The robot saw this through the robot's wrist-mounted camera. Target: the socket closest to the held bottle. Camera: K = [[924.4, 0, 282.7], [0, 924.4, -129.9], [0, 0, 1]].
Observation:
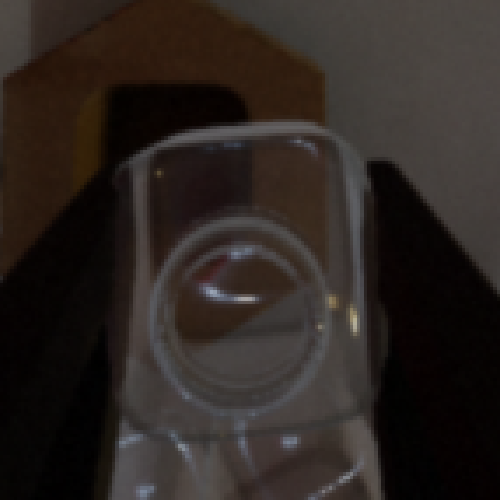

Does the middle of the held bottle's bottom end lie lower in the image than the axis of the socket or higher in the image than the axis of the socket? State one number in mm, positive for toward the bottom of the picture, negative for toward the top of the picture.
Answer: 3.7
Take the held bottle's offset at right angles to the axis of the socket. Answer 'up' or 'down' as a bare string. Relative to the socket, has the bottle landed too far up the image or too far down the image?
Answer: down
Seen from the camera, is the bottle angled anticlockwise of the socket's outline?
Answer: Yes
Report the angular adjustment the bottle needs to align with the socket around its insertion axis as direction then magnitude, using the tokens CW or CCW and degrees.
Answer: CW 4.9
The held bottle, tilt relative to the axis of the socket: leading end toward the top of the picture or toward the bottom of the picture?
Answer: down
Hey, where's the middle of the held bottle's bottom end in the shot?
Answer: (250, 226)
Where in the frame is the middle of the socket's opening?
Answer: (163, 173)
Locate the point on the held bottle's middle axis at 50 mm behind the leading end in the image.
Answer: (241, 303)
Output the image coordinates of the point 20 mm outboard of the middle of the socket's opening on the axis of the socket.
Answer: (146, 197)
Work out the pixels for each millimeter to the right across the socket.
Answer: 5.9
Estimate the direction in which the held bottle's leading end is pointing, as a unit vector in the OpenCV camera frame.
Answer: [-0.02, 0.23, 0.97]
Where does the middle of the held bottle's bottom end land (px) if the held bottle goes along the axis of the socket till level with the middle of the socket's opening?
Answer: (254, 196)
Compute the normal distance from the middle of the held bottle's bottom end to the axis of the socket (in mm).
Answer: 15.9 mm
